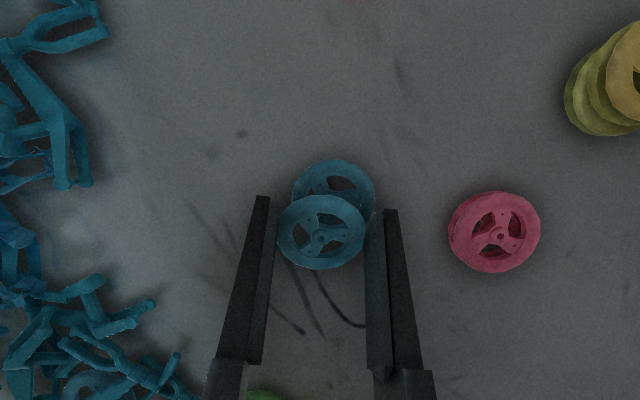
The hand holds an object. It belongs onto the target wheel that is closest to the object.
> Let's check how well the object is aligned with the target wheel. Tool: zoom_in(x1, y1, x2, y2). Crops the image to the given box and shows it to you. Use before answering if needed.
zoom_in(260, 110, 480, 330)
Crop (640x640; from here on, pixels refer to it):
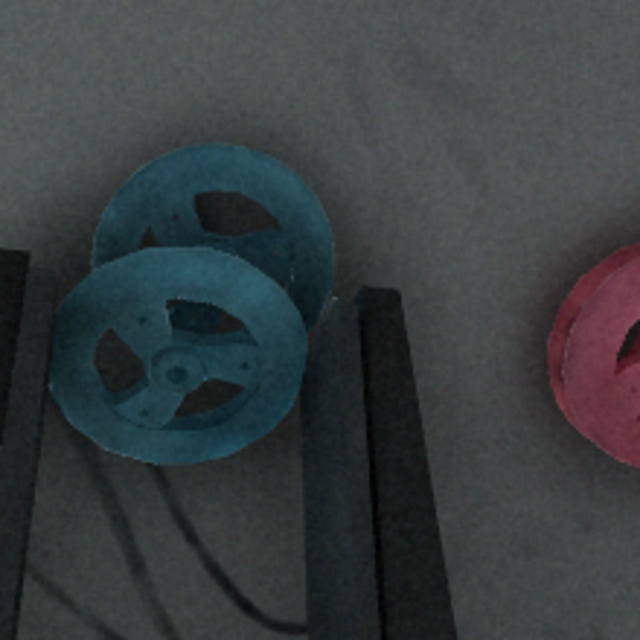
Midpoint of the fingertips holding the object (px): (188, 311)
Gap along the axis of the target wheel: 7 mm
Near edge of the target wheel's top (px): (203, 149)
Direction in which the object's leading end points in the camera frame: [-0.03, -0.53, 0.85]
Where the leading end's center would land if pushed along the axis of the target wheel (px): (175, 330)
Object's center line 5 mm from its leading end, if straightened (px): (176, 363)

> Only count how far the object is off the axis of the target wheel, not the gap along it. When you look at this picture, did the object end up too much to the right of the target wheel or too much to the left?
left
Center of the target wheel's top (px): (215, 270)

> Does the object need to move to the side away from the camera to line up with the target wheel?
No
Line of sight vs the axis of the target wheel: 16°
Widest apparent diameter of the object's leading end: 252 px
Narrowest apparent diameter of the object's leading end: 201 px

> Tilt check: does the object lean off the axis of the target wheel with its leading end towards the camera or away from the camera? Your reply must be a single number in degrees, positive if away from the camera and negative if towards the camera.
-17

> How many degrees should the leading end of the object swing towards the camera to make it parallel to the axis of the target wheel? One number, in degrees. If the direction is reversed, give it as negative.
-17
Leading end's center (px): (175, 348)
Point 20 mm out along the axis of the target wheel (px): (226, 322)
